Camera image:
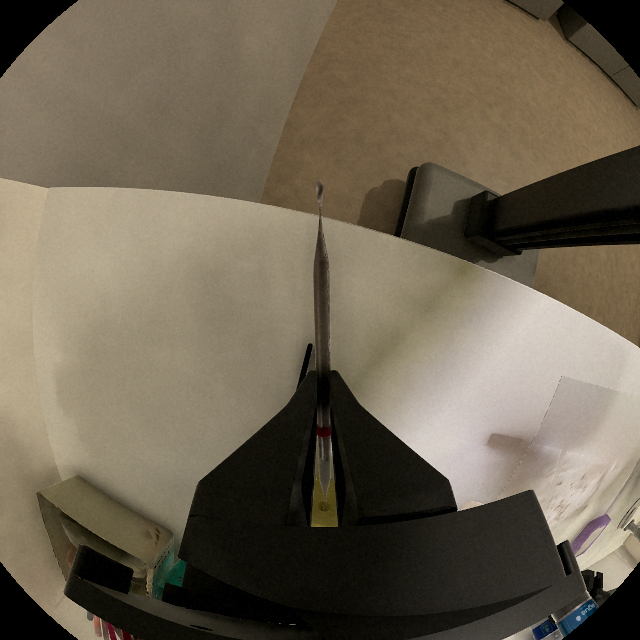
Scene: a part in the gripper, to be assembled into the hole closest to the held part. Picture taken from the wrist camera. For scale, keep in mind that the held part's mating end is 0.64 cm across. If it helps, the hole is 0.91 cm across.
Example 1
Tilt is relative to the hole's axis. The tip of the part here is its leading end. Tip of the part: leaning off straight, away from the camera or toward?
Away
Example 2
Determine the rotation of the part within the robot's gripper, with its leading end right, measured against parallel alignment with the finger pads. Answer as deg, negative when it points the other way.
+0.2
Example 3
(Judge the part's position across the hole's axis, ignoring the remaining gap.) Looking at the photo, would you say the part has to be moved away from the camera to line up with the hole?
Yes
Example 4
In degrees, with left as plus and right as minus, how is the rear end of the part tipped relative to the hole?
+12.2°
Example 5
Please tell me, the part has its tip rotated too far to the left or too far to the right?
Too far to the right.
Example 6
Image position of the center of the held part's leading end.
(325, 510)
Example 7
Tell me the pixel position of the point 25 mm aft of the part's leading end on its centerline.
(325, 487)
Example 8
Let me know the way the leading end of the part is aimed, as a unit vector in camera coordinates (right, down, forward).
[0.02, 0.96, 0.29]
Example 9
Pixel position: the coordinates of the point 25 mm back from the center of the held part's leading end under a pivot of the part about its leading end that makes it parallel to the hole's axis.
(336, 484)
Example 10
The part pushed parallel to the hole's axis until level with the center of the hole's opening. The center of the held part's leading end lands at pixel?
(324, 513)
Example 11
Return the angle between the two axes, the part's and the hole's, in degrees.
16.6°
